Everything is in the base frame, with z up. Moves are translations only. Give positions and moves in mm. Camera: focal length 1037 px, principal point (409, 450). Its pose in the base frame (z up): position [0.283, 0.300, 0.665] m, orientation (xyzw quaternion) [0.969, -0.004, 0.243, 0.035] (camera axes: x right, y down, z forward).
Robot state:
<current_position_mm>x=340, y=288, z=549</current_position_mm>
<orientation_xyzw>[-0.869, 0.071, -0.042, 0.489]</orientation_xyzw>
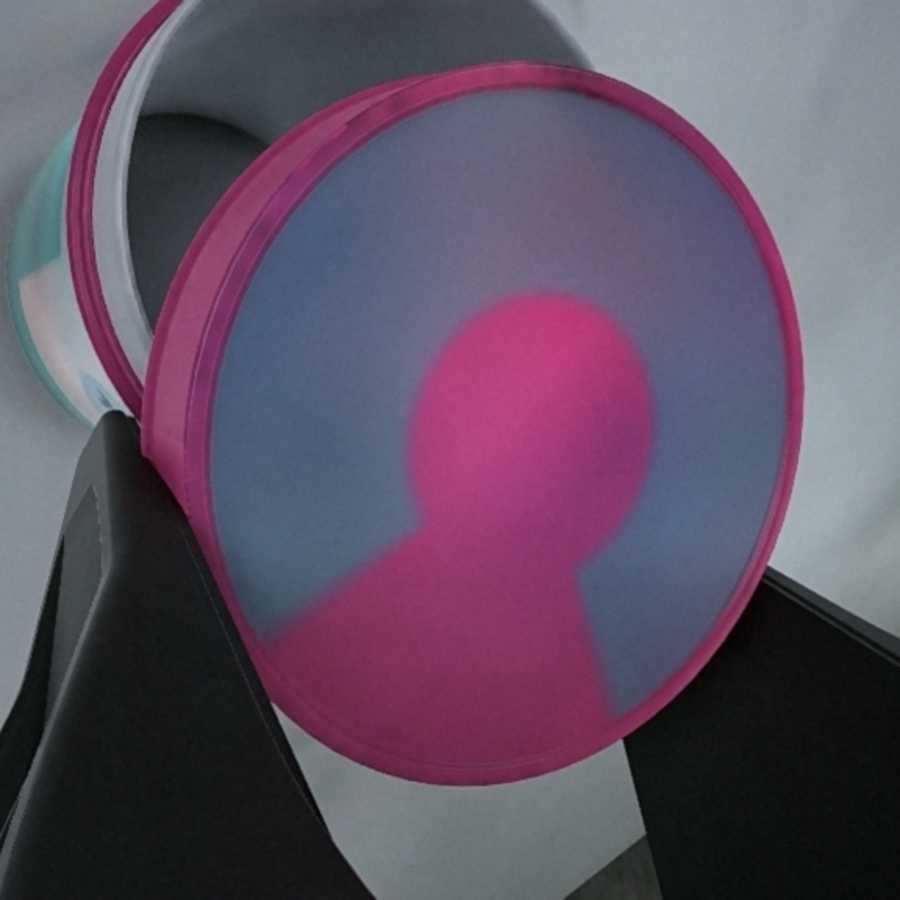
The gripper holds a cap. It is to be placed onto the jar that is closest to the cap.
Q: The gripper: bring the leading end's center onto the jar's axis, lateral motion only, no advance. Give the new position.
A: x=338, y=310, z=549
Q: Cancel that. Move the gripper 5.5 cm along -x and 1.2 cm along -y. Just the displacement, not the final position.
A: x=-55, y=-12, z=0
